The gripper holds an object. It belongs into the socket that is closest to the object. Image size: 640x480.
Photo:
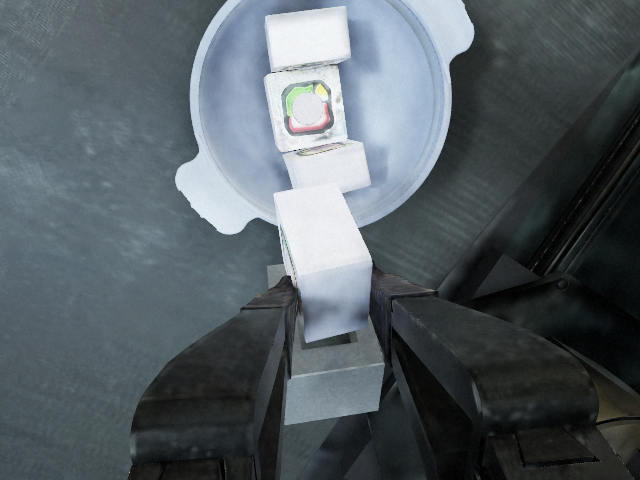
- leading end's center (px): (322,293)
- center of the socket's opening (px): (322,307)
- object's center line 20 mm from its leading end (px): (320,258)
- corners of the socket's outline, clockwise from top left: (290,277), (341,270), (359,341), (300,350)
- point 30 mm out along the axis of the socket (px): (321,261)
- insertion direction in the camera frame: [0.02, 0.72, 0.69]
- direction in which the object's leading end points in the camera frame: [0.04, 0.68, 0.73]
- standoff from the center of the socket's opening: 3.3 cm
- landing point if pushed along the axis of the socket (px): (324,343)
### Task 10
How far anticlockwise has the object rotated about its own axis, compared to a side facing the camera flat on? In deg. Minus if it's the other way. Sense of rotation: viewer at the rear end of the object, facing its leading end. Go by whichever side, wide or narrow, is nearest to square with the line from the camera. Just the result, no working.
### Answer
+13
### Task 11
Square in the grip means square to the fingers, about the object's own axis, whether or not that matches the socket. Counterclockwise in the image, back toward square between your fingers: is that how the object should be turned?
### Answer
No
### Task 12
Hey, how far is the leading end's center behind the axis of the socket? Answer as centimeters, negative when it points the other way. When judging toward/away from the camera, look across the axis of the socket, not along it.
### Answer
-1.9
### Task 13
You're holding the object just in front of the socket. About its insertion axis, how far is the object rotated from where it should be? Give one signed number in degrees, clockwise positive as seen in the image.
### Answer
-6°
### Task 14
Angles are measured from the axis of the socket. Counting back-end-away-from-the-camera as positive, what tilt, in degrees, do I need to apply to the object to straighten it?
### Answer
3 degrees
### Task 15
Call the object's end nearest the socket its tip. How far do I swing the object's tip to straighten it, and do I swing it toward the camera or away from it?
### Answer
3°, toward the camera
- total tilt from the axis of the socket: 3 deg
